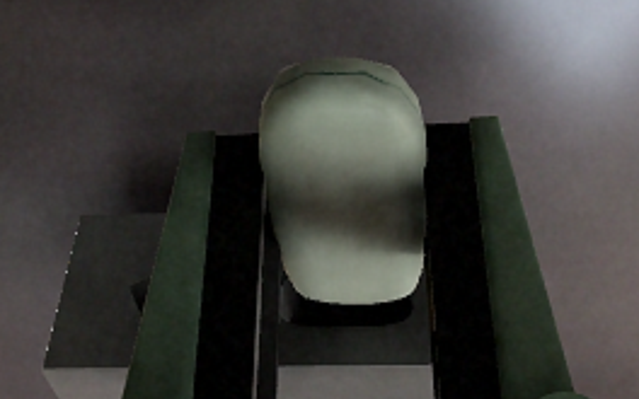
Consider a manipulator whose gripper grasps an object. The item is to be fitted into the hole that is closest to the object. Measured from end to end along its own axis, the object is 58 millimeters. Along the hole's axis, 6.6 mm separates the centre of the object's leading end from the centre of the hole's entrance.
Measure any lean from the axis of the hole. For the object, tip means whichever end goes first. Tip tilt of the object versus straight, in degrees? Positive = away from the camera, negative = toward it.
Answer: +4°
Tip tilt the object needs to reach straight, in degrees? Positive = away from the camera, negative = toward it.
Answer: -4°
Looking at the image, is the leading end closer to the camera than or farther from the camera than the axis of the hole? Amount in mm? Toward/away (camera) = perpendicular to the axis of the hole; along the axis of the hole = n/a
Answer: 4.3 mm closer
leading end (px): [357, 295]
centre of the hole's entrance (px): [346, 297]
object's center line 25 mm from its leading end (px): [349, 216]
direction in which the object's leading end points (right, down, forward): [0.01, 0.51, 0.86]
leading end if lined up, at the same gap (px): [343, 277]
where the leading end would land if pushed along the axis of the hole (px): [360, 314]
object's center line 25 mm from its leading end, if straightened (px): [348, 208]
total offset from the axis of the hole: 4.8 mm
